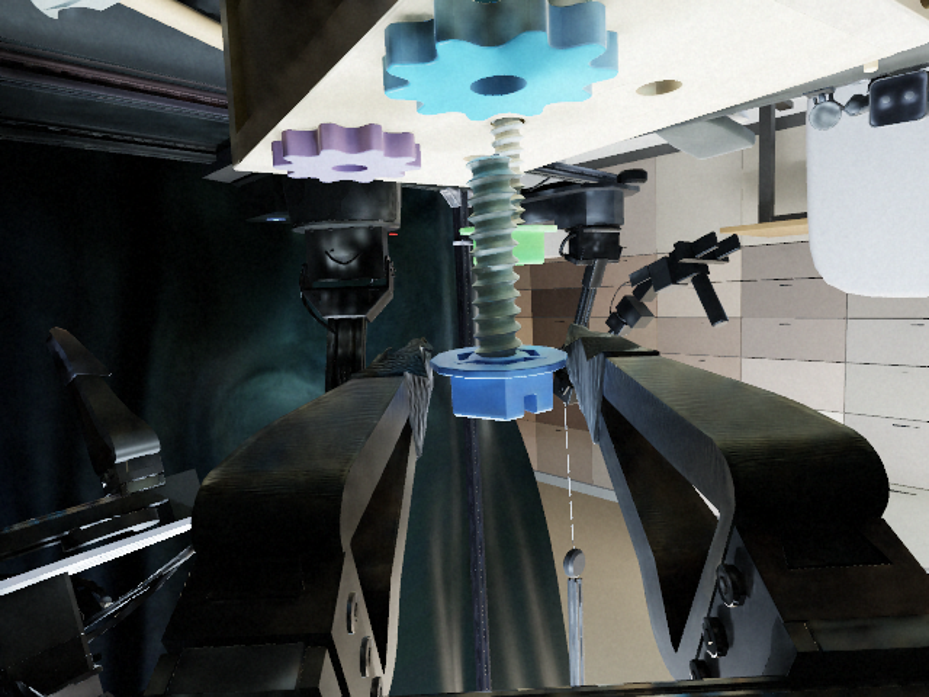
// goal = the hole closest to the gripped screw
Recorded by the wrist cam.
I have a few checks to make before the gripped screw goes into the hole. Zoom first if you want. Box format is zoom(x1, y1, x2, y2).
zoom(260, 0, 650, 390)
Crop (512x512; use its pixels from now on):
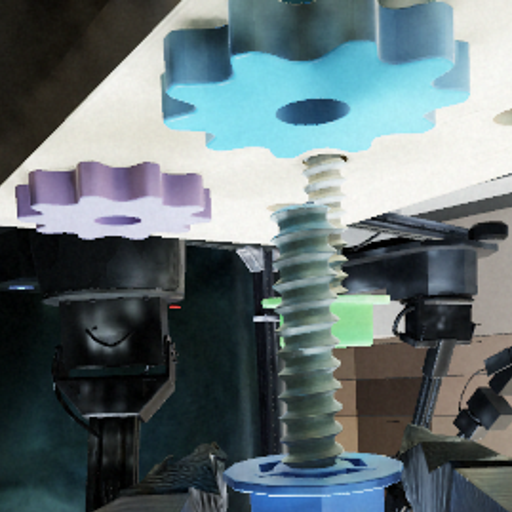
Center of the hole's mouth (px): (312, 113)
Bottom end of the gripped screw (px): (299, 208)
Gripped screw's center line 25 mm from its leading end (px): (305, 349)
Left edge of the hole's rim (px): (275, 115)
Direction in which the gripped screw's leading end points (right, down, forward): [-0.05, -0.98, -0.17]
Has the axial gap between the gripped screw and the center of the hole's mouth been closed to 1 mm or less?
No
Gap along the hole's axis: 16.7 mm
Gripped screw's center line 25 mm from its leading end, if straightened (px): (305, 349)
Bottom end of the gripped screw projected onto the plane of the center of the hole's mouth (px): (295, 110)
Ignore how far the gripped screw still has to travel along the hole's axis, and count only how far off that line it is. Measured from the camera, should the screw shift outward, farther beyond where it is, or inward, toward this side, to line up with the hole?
Outward
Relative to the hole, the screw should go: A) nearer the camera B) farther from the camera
B
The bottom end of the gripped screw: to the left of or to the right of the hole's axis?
Left
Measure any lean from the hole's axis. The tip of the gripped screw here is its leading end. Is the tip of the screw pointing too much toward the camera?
Yes
